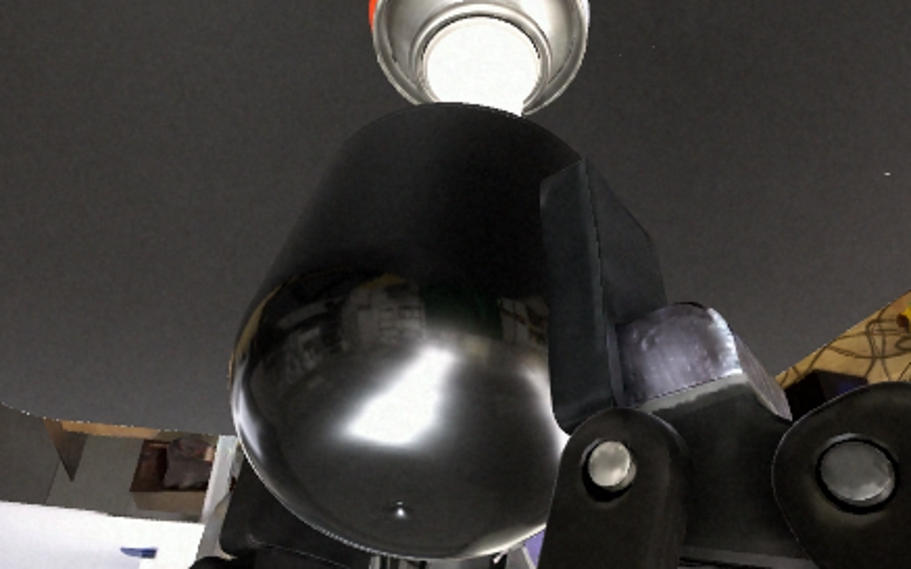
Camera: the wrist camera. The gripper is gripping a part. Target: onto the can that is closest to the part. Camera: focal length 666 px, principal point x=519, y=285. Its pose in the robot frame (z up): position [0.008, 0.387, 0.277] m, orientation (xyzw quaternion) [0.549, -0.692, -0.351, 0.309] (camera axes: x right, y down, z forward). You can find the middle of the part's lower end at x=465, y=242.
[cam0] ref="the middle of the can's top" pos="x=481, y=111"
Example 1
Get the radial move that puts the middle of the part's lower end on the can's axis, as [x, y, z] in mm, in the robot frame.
[-5.6, -2.0, 0.0]

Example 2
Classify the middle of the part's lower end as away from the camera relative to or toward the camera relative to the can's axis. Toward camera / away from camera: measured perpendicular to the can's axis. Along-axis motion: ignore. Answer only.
toward

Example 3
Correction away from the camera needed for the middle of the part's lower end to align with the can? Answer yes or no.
yes

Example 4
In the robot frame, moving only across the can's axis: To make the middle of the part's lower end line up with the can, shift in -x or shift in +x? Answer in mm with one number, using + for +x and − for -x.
-5.6

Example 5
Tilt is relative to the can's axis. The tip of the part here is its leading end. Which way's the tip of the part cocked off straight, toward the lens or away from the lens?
Away

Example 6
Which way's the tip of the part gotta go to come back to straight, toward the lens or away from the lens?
Toward

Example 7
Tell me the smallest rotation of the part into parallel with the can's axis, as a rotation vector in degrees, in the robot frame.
[4, -17, 0]

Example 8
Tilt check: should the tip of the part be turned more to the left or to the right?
left

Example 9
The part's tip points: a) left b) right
b
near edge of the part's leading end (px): x=469, y=102
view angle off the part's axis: 37.7 degrees
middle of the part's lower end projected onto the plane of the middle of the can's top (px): x=466, y=92
